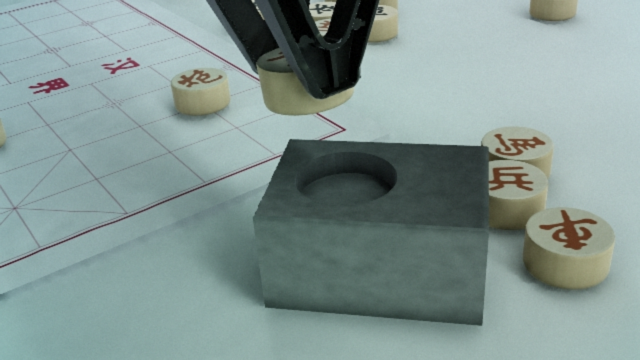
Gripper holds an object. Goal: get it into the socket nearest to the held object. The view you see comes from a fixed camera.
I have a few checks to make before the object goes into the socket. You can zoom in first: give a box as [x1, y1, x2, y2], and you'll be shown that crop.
[150, 0, 450, 300]
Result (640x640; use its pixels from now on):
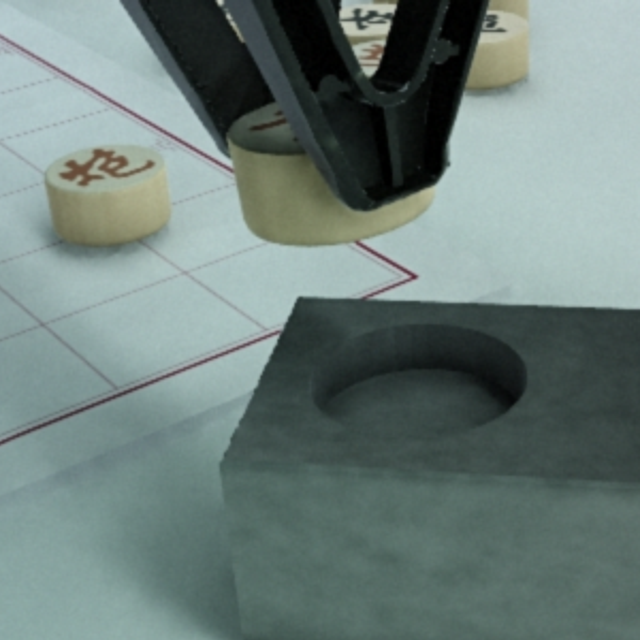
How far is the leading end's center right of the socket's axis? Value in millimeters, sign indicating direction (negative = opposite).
-8.6
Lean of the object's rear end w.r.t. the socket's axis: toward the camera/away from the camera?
Away
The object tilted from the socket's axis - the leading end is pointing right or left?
Right
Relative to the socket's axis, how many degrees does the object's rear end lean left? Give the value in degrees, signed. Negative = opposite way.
5
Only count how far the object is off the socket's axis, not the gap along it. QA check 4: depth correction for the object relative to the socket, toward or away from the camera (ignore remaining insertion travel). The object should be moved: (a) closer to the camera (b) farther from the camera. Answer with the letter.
a
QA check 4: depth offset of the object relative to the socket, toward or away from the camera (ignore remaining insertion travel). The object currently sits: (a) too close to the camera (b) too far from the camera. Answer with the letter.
b
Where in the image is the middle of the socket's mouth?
[417, 377]
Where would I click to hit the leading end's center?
[340, 209]
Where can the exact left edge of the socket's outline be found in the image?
[308, 385]
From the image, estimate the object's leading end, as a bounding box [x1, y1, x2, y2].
[245, 171, 437, 250]
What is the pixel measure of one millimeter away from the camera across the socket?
3.9
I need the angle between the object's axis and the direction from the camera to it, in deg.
68
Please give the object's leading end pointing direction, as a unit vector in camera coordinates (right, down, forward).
[0.15, 0.87, 0.48]
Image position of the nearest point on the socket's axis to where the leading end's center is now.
[409, 215]
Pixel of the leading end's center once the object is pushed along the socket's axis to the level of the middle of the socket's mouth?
[353, 369]
